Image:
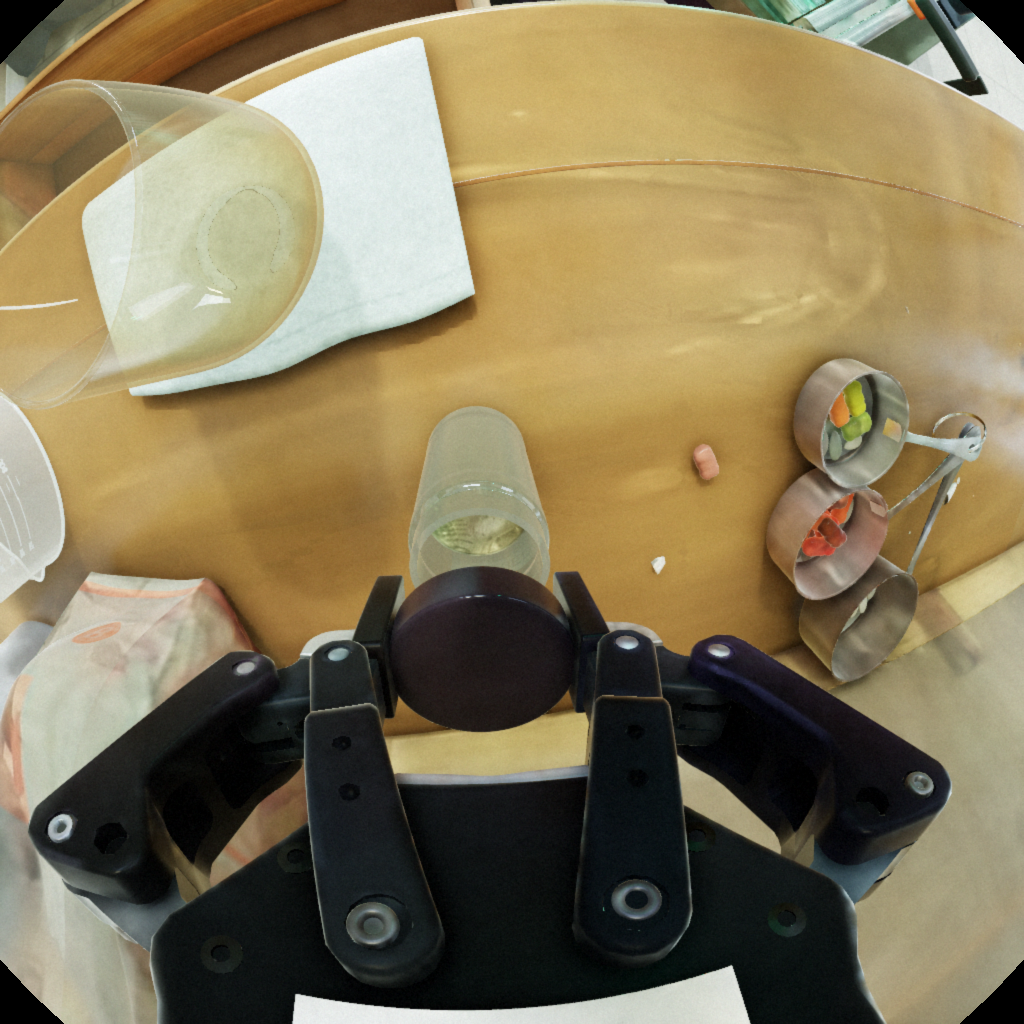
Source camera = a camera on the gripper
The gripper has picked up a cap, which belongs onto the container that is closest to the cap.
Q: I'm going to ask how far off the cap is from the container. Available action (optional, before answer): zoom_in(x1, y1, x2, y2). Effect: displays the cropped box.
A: zoom_in(340, 410, 660, 730)
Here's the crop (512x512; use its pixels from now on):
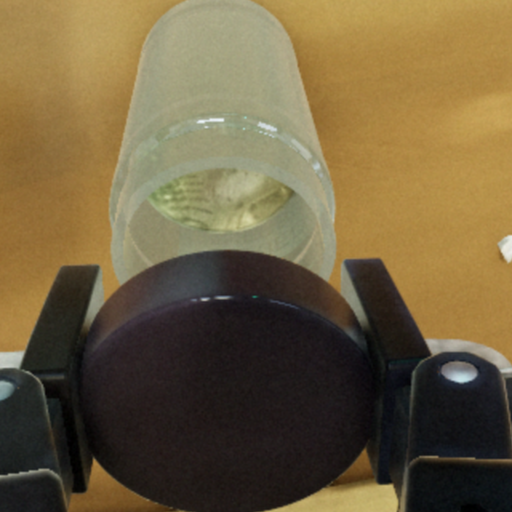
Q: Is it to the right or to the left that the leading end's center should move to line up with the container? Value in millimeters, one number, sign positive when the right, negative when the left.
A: 0.4
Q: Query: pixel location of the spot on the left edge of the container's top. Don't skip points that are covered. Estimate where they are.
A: x=110, y=259
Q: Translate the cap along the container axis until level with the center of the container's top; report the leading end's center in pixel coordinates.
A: x=222, y=292
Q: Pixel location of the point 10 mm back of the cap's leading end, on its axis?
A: x=227, y=413
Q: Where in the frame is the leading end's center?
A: x=225, y=369
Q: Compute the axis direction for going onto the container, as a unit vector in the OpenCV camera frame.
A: [-0.08, -0.49, 0.87]
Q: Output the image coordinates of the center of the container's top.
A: x=223, y=255
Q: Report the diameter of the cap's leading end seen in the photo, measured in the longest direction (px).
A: 282
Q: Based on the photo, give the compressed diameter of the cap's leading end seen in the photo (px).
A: 216
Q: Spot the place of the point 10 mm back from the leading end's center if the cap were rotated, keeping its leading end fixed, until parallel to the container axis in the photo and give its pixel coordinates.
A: x=227, y=417
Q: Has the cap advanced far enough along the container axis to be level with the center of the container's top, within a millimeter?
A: No
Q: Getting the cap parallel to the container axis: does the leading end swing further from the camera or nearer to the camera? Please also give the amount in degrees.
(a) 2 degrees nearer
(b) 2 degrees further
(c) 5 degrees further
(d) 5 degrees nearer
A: d
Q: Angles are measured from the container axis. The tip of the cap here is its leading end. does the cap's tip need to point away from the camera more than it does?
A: no
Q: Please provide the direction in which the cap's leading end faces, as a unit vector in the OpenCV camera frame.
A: [-0.08, -0.41, 0.91]
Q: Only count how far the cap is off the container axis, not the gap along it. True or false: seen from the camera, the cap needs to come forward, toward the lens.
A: True
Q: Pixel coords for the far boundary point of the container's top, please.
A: x=227, y=339
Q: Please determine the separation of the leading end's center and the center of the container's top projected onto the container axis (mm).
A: 19.2
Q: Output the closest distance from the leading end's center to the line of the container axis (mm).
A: 8.0
